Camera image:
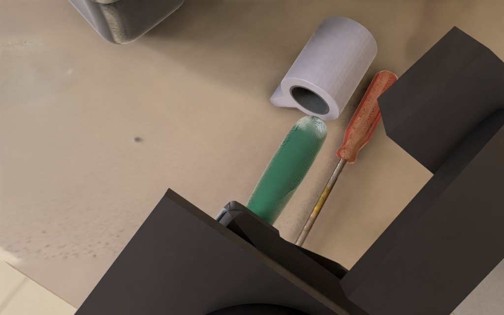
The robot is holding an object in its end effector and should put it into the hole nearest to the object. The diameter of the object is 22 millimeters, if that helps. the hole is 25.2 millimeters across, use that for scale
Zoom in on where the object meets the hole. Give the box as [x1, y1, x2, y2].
[230, 50, 410, 230]
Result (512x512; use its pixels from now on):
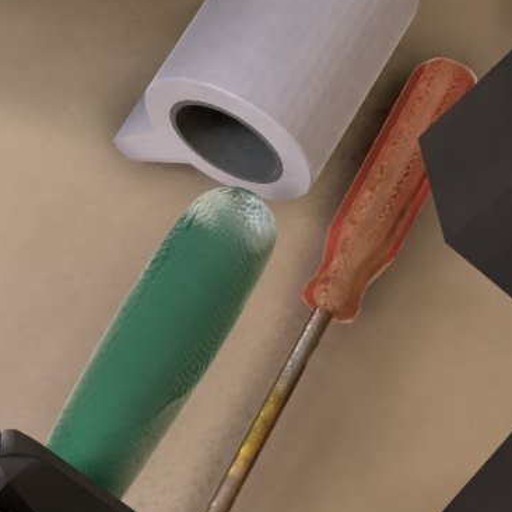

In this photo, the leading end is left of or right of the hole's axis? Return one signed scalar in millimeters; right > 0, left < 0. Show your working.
Leading end at x=250, y=198, hole at x=225, y=143
Gap along the axis ≈ 7.7 mm
Pushed straight in, it lands at x=268, y=169
Its miss has a component of 50.4 px right
Scale that way ≈ 4.66 px/mm
Offset = 50.4 / 4.66 = 10.8 mm
=> +10.8

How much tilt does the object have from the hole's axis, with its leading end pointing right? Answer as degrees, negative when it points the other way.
0

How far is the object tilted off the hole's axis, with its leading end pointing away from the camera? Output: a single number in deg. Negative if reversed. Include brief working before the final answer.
If it were straight, the object would be seen about 67° from end-on
It's seen about 62° from end-on
Its rear end leans 67 - 62 = 5° closer to the camera, so its leading end points farther from the camera
=> +5
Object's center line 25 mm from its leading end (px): x=193, y=291
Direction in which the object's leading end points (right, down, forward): [0.53, -0.80, 0.30]
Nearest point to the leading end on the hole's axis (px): x=207, y=171
